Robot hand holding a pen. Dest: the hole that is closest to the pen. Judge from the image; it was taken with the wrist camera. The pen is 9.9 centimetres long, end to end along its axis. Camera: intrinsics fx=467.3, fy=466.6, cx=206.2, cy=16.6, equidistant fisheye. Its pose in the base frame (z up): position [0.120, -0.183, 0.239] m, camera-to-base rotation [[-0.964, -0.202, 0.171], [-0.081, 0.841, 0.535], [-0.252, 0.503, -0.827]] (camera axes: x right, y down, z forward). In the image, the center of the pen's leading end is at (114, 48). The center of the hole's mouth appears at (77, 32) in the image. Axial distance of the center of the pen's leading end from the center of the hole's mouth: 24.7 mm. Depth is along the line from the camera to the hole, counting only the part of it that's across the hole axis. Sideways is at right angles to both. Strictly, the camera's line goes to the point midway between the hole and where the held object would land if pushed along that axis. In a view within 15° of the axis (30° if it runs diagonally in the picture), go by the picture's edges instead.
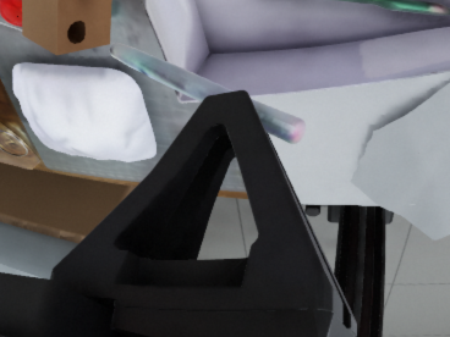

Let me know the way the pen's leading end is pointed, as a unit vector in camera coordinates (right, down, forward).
[-0.69, -0.21, 0.69]
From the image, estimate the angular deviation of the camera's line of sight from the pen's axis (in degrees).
37.0
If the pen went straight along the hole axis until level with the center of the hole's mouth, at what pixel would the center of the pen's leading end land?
(82, 33)
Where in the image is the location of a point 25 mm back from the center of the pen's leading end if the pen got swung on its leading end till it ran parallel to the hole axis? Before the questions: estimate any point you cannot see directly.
(152, 66)
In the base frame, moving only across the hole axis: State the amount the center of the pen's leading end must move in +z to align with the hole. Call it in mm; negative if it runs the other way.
2.1
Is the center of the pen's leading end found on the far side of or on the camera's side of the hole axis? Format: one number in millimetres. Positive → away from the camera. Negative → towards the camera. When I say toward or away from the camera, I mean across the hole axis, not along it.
3.1
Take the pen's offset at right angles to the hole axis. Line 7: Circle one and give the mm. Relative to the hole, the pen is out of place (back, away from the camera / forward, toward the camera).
Back, away from the camera, 3.1 mm
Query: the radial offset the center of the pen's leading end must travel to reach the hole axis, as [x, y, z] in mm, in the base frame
[1.5, -1.9, 2.1]
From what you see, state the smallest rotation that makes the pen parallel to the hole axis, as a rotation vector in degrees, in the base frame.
[-1, -4, -3]
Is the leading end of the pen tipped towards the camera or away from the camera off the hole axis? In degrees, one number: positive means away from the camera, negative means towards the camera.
5.5
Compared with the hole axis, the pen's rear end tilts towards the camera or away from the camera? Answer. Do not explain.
towards
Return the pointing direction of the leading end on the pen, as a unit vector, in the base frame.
[0.83, 0.25, -0.50]
